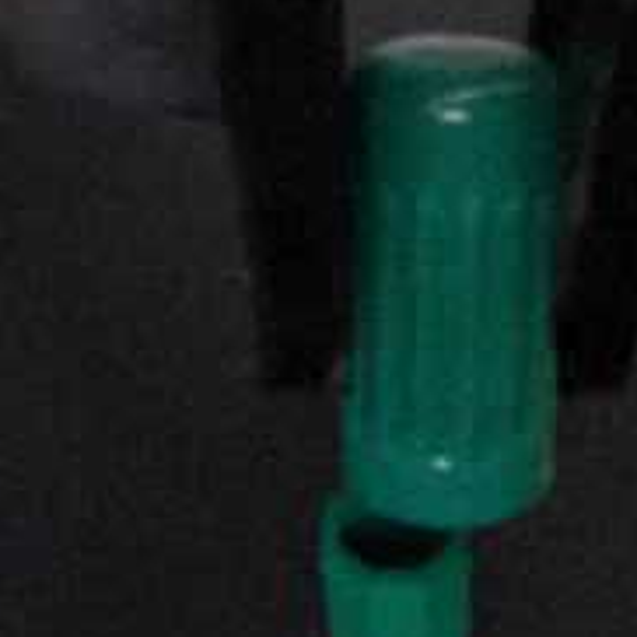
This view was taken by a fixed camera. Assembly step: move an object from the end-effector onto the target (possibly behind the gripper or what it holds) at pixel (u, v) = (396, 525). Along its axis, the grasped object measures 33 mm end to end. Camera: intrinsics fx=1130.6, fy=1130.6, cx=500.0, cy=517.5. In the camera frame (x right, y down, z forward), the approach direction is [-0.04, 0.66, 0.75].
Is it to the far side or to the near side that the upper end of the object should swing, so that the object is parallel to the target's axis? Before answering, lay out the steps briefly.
If it were straight, the object would be seen about 43° from end-on
It's seen about 58° from end-on
Its upper end leans 58 - 43 = 15° to the far side, so its leading end points to the near side
Answer: near side

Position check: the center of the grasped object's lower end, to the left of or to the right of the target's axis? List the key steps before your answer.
Leading end at (449, 471), target at (396, 525)
Gap along the axis ≈ 3.3 mm
Pushed straight on, it lands at (449, 498)
Its miss has a component of 53.2 px right
Scale that way ≈ 11.89 px/mm
Offset = 53.2 / 11.89 = 4.5 mm
Answer: right

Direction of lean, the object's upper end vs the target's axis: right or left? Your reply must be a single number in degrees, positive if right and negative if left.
+1

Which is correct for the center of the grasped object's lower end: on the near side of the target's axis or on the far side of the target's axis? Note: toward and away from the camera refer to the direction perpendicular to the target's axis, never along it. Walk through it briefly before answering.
Leading end at (449, 471), target at (396, 525)
Gap along the axis ≈ 3.3 mm
Pushed straight on, it lands at (449, 498)
Its miss has a component of 26.0 px to the far side
Scale that way ≈ 8.92 px/mm
Offset = 26.0 / 8.92 = 2.9 mm
Answer: far side

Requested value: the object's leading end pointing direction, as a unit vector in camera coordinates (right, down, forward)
[-0.05, 0.83, 0.56]

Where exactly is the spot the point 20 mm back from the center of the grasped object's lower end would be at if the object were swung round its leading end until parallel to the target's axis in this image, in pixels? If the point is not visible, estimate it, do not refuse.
(451, 274)
